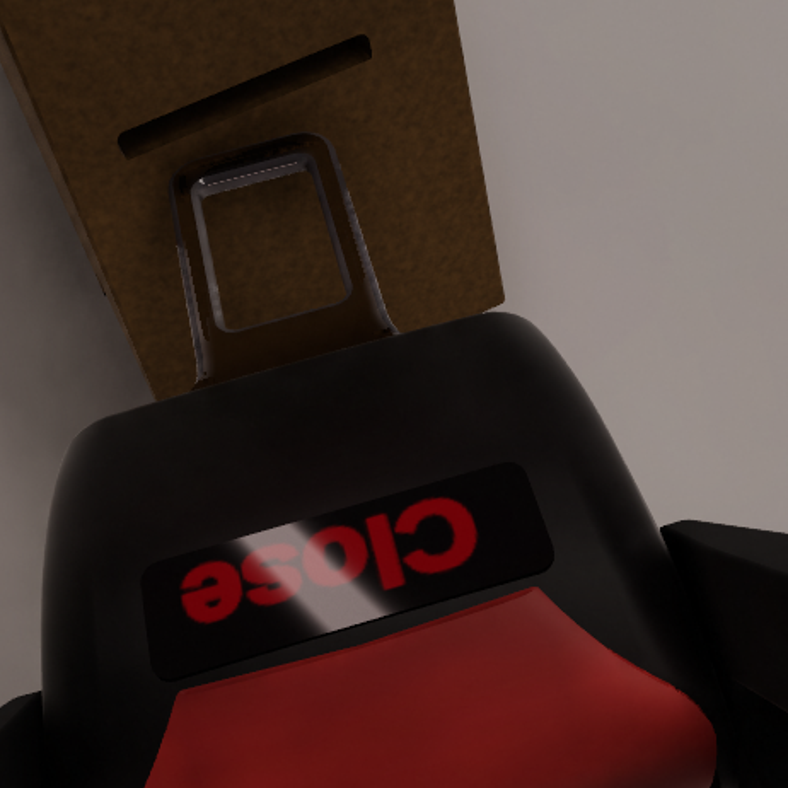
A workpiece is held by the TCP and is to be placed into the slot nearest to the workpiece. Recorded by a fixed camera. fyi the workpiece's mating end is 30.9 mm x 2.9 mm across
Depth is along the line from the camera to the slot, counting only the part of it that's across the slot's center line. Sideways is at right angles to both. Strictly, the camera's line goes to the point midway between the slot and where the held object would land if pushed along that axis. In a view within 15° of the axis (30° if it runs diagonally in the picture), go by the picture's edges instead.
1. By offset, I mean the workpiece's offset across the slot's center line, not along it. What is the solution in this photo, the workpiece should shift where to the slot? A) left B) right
B
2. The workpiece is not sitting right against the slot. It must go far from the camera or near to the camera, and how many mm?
Near to the camera, by 5.7 mm.
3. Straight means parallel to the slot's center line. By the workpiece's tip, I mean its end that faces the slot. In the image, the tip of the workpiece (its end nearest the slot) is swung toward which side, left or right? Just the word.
right
